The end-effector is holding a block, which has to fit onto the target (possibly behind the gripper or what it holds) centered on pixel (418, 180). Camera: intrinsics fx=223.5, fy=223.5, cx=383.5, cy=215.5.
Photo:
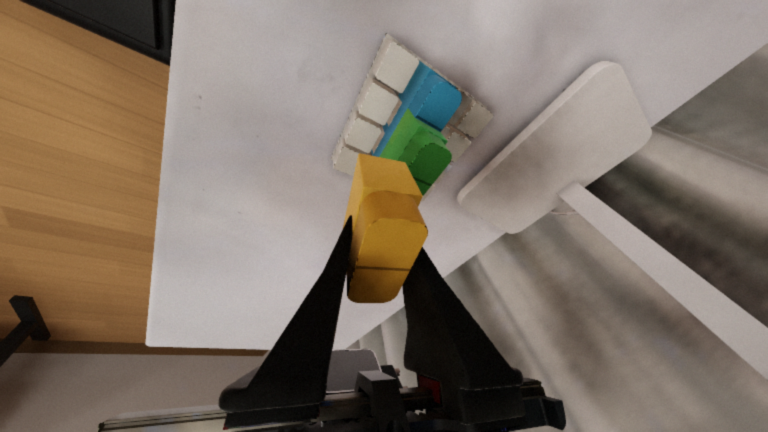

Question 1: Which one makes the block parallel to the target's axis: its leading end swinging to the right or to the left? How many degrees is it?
right, 1 deg
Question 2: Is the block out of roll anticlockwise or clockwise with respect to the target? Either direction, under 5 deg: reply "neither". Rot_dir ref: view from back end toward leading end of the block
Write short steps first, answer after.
Across its leading end, its midline runs from (349, 197) to (391, 203)
Matched to the target, that would run from (350, 192) to (389, 207)
So it's rolled about 14° anticlockwise
=> anticlockwise
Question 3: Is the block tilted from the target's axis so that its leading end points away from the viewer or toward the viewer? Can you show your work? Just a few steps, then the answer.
If it were straight, the block would be seen about 40° from end-on
It's seen about 35° from end-on
Its back end leans 40 - 35 = 5° toward the viewer, so its leading end points away from the viewer
=> away
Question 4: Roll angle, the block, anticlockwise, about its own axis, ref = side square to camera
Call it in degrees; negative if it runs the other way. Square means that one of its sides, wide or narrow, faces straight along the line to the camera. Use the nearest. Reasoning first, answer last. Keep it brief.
Across its leading end, its midline runs from (349, 197) to (391, 203)
Square to the camera, that would run from (349, 204) to (392, 196)
So it's rolled about 22° clockwise
=> -22
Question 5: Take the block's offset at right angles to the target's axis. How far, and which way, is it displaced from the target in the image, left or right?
36.7 mm left
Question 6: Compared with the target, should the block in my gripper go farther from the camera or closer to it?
It should go farther from the camera.
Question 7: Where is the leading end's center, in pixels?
(371, 200)
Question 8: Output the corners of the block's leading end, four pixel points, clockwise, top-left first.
(358, 152), (406, 162), (380, 235), (341, 232)
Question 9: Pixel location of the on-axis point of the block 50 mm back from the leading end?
(381, 256)
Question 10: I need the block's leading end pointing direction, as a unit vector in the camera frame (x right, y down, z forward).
[-0.15, -0.62, 0.77]
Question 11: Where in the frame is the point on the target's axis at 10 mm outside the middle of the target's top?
(422, 187)
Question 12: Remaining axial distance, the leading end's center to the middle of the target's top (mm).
22.9 mm
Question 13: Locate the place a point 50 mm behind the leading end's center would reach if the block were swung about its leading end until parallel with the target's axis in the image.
(382, 262)
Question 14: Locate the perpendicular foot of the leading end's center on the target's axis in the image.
(427, 198)
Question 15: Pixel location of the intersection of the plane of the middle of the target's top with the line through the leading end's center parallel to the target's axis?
(367, 180)
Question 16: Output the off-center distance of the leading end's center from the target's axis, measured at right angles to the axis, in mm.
39.6 mm
